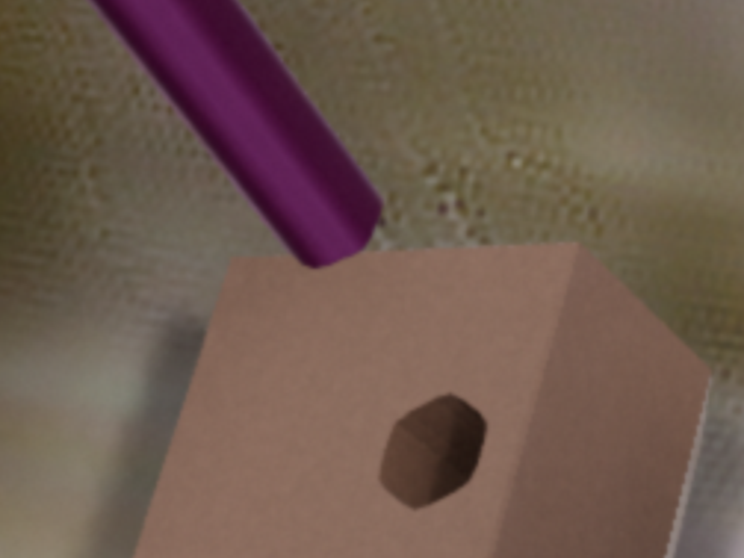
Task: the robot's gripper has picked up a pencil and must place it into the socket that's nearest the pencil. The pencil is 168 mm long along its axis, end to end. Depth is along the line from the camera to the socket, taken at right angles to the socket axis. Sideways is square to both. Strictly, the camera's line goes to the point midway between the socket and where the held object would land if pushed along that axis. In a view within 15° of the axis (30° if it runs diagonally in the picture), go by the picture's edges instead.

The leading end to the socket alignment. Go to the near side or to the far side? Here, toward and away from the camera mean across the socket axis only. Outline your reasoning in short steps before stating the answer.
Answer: Leading end at [335, 226], socket at [432, 451]
Gap along the axis ≈ 24.8 mm
Pushed straight in, it lands at [514, 380]
Its miss has a component of 18.2 px to the near side
Scale that way ≈ 9.06 px/mm
Offset = 18.2 / 9.06 = 2.0 mm
Answer: Far side

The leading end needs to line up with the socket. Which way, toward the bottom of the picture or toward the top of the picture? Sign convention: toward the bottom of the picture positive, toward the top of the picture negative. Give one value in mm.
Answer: +8.6

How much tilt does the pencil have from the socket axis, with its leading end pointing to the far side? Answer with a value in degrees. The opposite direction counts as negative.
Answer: +2

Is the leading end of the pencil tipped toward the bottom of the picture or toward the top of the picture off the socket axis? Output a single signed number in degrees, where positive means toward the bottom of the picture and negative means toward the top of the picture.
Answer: +9

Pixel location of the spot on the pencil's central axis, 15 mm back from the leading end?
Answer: [235, 95]

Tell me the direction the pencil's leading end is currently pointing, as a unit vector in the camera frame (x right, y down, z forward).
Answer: [0.34, 0.52, 0.78]

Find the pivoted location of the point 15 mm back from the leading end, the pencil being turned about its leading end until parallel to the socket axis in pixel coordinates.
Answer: [209, 117]

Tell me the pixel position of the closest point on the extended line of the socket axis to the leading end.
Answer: [246, 304]

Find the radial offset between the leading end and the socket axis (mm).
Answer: 8.8
